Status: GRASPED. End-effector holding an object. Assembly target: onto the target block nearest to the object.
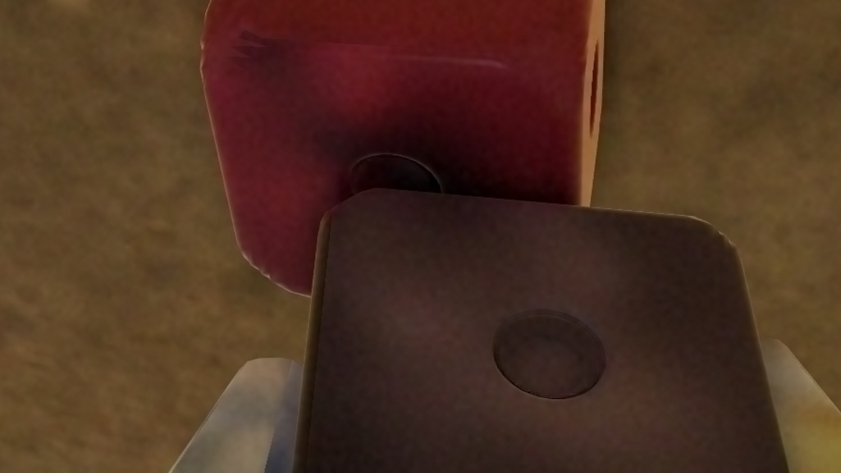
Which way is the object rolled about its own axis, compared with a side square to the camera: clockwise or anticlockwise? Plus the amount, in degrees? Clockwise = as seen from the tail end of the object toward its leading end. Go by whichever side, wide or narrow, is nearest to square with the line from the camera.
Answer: Clockwise, 10 degrees
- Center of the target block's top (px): (393,193)
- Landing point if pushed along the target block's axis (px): (510,302)
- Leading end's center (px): (506,325)
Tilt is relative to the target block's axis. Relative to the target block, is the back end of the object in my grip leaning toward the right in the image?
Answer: Yes
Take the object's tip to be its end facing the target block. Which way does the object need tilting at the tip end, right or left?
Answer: Right
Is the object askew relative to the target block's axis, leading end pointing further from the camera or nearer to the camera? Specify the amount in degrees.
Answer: Further, 2 degrees
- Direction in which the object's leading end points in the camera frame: [-0.05, -0.65, 0.76]
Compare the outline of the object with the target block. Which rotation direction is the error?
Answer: Clockwise
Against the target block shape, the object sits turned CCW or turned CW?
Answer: CW
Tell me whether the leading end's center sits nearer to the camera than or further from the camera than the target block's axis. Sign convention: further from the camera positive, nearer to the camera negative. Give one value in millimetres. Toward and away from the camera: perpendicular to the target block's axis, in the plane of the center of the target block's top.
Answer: 10.8
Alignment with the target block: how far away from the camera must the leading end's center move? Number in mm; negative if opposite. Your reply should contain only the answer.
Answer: -10.8
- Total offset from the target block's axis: 16.6 mm
